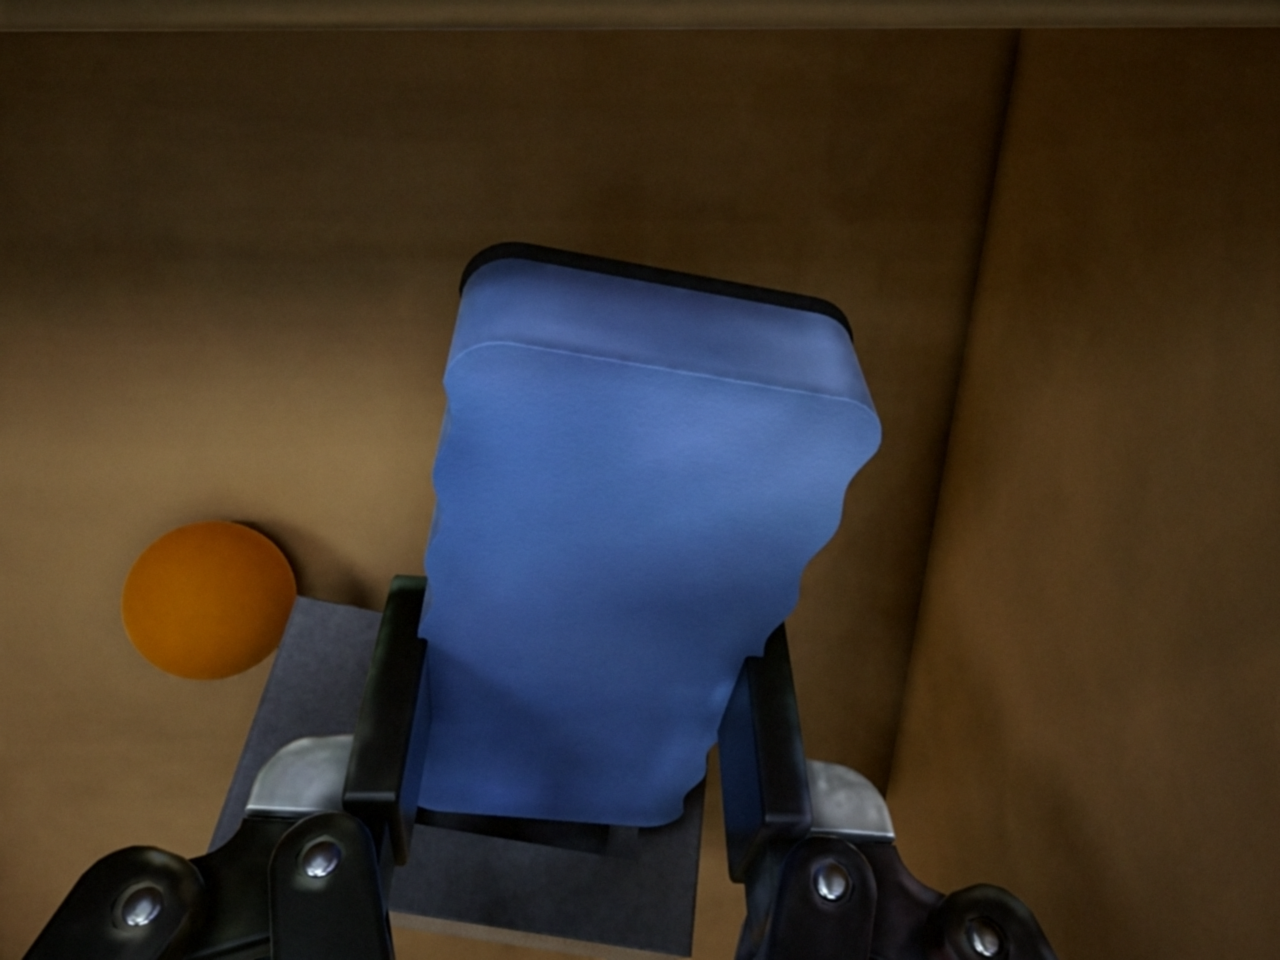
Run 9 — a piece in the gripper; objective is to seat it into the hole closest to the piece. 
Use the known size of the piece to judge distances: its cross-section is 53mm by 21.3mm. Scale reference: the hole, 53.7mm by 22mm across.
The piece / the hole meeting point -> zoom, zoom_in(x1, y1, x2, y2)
zoom_in(150, 160, 930, 940)
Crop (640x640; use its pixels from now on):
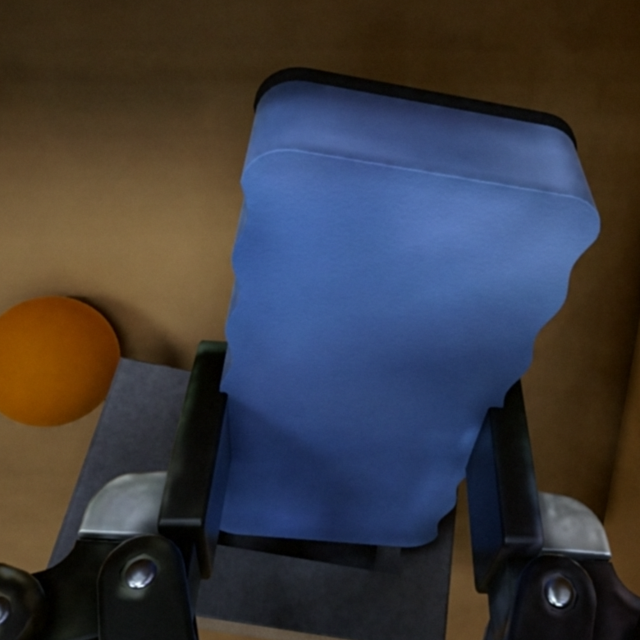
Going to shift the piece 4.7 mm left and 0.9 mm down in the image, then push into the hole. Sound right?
No. Tilt the piece's tail end 17° down in the image, pivoting on its leading end. Twist it 5° clockwise, as seen from its tail end. Then make that move, and push it straight in.
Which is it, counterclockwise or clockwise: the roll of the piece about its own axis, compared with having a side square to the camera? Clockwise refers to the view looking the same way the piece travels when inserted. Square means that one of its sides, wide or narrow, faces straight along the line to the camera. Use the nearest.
Counterclockwise
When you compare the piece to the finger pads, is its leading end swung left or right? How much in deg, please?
Left, 5°
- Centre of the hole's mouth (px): (300, 510)
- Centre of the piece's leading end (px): (323, 499)
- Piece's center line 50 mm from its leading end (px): (362, 371)
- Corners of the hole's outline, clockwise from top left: (204, 448), (409, 485), (399, 575), (180, 538)
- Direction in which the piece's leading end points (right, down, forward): [-0.22, 0.72, 0.66]
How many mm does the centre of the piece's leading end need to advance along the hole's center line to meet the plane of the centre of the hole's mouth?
Unclear when looking along the axis: about 1 to 22 mm. A look from the side would settle it.
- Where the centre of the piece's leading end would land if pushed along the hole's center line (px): (319, 507)
